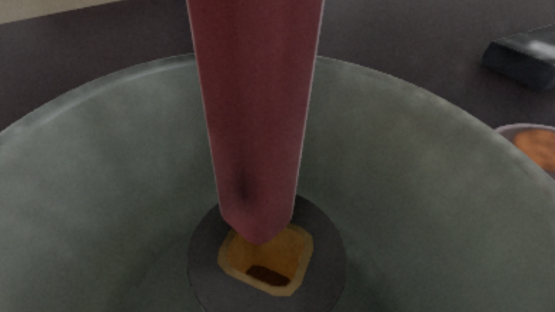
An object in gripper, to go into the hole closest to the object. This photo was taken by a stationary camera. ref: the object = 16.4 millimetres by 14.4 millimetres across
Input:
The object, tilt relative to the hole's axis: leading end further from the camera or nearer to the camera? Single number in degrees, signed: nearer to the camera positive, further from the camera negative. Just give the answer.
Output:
3

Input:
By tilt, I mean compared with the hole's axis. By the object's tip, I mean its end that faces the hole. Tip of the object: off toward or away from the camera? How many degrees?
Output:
Toward, 3°

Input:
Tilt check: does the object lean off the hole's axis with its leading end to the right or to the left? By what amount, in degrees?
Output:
0°

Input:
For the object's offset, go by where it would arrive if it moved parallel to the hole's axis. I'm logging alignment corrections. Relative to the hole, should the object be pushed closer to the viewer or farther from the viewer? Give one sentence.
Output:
It should be pushed closer to the viewer.

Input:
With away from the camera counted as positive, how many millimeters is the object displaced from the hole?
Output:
5.1 mm

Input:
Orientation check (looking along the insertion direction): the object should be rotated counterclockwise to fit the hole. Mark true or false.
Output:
True

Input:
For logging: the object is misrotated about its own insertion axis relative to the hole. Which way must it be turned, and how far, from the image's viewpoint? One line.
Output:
counterclockwise 20 degrees
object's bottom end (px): (255, 213)
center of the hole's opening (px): (266, 249)
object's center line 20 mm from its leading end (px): (255, 155)
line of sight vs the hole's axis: 26°
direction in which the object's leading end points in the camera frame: [0.02, 0.69, 0.72]
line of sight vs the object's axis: 37°
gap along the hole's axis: 9.9 mm
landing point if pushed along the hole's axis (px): (256, 232)
